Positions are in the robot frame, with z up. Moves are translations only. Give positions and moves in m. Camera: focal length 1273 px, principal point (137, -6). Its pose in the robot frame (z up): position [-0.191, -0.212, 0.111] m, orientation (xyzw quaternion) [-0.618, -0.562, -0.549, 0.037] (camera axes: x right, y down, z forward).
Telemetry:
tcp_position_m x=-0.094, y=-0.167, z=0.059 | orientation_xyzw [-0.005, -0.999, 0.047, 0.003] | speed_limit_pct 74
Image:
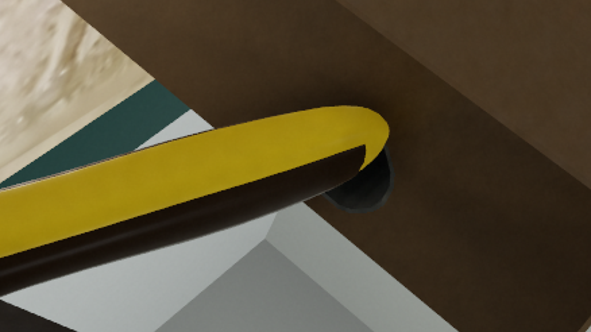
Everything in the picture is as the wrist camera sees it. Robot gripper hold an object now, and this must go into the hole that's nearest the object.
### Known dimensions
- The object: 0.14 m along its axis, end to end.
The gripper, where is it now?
x=-0.094, y=-0.167, z=0.059

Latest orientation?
[-0.005, -0.999, 0.047, 0.003]

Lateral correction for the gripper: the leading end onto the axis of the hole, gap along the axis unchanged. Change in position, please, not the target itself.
x=0.009, y=0.000, z=-0.002

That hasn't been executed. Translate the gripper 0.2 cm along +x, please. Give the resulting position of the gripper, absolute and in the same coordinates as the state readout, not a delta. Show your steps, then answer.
Now at x=-0.094, y=-0.167, z=0.059
Move by x=0.002, y=0.000, z=0.000
x: -0.094 + 0.002 = -0.092
y: -0.167 + 0.000 = -0.167
z: 0.059 + 0.000 = 0.059
So: x=-0.092, y=-0.167, z=0.059
